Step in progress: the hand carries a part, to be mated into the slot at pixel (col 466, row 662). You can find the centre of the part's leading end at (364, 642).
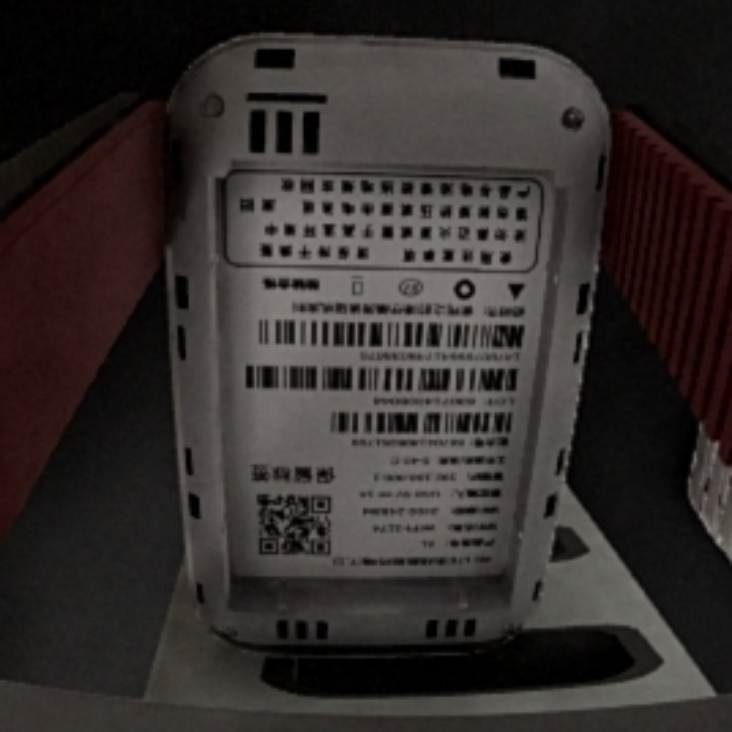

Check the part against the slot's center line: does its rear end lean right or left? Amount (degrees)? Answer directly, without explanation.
1° right
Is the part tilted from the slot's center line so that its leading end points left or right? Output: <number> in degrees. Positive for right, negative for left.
-1
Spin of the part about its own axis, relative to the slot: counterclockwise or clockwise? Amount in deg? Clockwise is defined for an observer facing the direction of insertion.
0°
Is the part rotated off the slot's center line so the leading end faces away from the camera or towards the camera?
Away
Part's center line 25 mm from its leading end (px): (369, 542)
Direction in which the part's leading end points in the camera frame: [-0.04, 0.95, 0.32]
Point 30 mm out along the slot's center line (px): (479, 527)
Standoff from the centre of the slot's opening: 4 mm
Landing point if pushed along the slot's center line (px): (364, 660)
